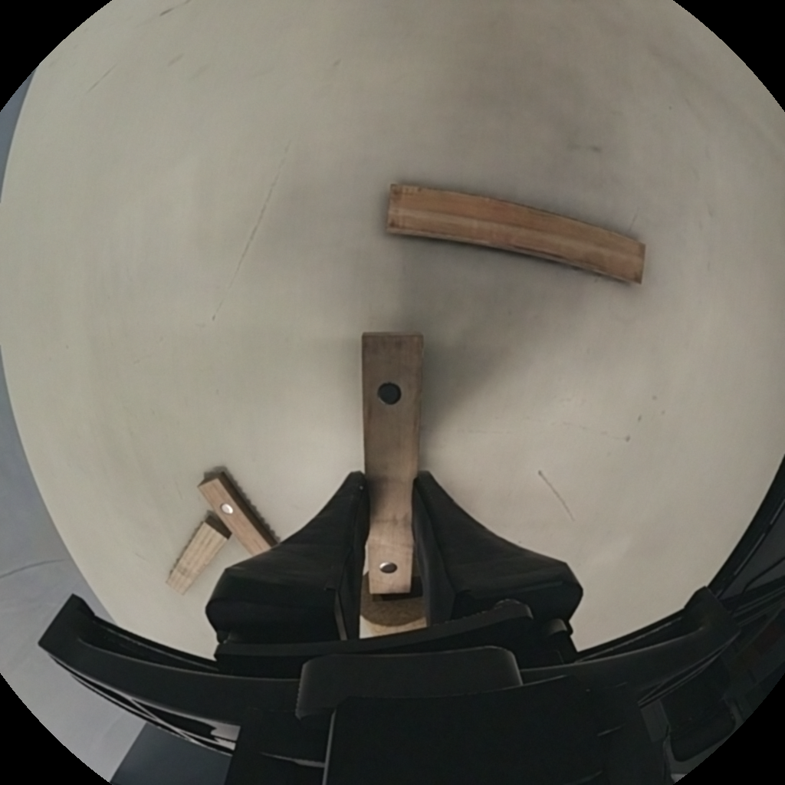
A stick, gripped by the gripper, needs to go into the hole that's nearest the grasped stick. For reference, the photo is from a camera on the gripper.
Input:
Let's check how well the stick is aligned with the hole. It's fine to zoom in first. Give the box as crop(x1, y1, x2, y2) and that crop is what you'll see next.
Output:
crop(310, 480, 460, 630)
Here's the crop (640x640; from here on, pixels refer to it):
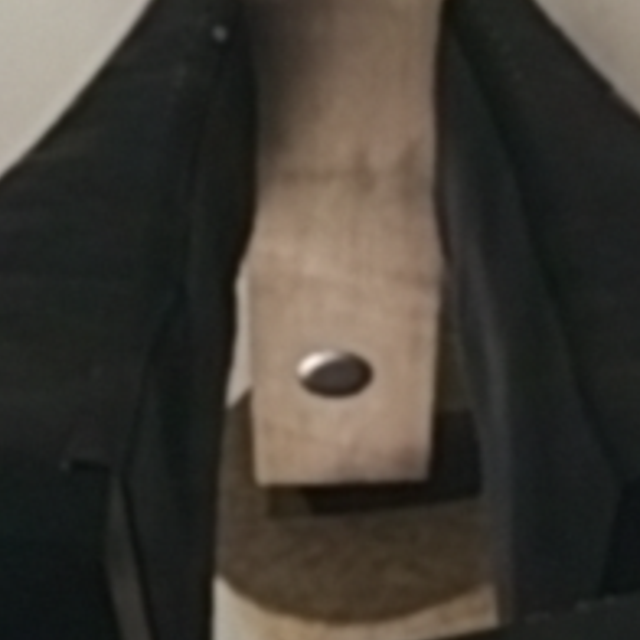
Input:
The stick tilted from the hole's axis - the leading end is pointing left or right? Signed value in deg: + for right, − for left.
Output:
-13.5
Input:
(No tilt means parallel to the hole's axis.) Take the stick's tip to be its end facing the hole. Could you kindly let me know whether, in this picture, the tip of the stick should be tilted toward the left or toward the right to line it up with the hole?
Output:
The tip should be tilted toward the right.
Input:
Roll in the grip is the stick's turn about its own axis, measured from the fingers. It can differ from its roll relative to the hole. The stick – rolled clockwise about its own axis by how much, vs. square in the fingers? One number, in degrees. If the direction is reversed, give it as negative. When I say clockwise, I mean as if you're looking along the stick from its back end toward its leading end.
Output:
-0.3
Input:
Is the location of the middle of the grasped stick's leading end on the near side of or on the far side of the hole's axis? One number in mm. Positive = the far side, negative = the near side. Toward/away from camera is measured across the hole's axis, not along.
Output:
-1.5
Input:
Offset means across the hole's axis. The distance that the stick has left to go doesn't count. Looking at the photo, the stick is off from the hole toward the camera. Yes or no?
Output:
Yes
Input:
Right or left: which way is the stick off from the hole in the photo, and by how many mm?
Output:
Left, 2.9 mm
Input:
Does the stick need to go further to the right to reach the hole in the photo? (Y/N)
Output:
Y
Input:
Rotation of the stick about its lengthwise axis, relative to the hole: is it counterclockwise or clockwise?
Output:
counterclockwise
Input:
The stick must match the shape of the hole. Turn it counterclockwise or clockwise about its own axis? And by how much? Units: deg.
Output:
clockwise, 4.4 degrees
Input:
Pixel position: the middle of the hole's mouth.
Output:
(374, 465)
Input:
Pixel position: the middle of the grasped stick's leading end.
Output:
(341, 458)
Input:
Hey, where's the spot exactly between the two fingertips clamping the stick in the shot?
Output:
(343, 45)
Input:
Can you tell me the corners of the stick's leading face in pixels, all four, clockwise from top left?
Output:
(257, 433), (423, 430), (428, 482), (256, 485)
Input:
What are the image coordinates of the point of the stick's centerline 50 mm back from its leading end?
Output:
(343, 93)
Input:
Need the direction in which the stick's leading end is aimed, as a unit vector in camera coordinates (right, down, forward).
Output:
[-0.01, 0.95, 0.31]
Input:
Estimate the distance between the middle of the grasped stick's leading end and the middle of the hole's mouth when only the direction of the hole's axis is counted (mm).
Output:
5.0 mm
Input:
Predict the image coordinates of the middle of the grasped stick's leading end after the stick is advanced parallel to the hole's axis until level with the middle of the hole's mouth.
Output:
(352, 484)
